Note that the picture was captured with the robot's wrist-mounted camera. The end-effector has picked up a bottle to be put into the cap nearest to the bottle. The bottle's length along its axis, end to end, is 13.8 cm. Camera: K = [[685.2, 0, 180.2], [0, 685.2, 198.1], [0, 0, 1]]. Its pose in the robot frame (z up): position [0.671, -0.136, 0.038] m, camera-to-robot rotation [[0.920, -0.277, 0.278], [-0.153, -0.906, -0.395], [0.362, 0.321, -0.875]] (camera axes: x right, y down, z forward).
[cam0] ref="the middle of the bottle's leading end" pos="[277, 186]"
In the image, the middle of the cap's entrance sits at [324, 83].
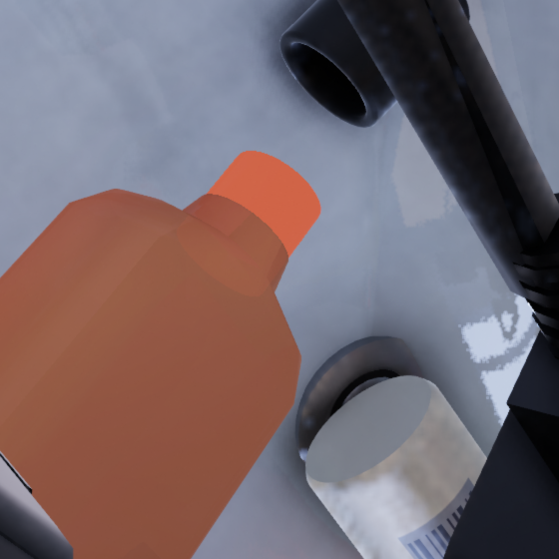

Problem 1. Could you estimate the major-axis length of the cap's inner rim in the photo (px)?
102
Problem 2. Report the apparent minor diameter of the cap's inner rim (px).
35
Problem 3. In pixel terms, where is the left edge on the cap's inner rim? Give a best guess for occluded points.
[287, 47]
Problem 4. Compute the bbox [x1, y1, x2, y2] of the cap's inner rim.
[287, 44, 364, 120]
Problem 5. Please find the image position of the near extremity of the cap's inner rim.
[337, 68]
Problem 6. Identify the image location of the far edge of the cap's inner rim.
[314, 95]
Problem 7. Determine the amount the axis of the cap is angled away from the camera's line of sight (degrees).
71
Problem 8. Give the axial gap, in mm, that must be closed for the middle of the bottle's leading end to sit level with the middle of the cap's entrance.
27 mm
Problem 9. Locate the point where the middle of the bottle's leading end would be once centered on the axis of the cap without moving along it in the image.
[245, 162]
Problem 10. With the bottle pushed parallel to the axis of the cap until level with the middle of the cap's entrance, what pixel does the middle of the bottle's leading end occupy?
[359, 104]
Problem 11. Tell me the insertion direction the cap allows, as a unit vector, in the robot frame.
[0.87, 0.50, -0.04]
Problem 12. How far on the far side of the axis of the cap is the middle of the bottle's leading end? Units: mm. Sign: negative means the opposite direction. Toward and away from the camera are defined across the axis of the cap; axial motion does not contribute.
-6
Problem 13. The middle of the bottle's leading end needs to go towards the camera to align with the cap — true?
No
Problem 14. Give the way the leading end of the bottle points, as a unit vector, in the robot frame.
[0.85, 0.42, -0.31]
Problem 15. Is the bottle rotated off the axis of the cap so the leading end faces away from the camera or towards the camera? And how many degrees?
16° away
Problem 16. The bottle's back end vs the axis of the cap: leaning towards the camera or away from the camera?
Towards
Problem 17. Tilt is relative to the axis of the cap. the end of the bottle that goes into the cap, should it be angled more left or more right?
right
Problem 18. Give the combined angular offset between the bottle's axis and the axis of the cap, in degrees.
17
